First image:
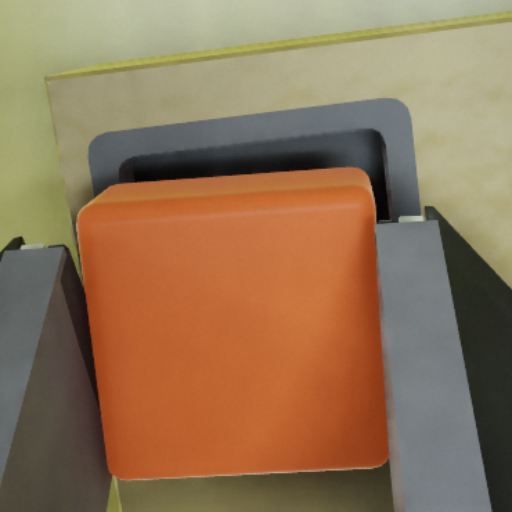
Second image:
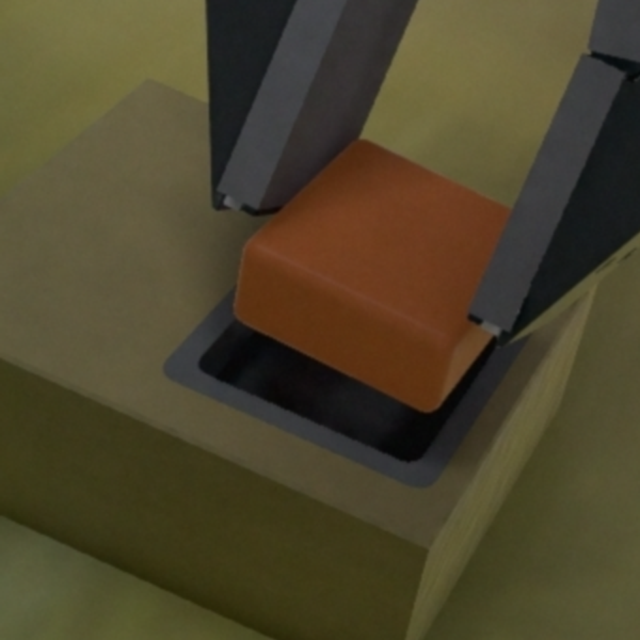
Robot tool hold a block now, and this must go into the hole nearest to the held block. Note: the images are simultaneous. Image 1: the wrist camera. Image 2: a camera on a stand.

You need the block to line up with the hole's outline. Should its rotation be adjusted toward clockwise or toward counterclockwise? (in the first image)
It should be adjusted toward counterclockwise.

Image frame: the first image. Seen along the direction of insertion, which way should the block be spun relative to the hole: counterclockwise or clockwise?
It should be spun counterclockwise.

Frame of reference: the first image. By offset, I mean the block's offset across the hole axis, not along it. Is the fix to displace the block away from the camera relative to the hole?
No

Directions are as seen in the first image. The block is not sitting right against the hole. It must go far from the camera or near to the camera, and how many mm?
Near to the camera, by 1.6 mm.

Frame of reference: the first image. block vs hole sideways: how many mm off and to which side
1.6 mm, left
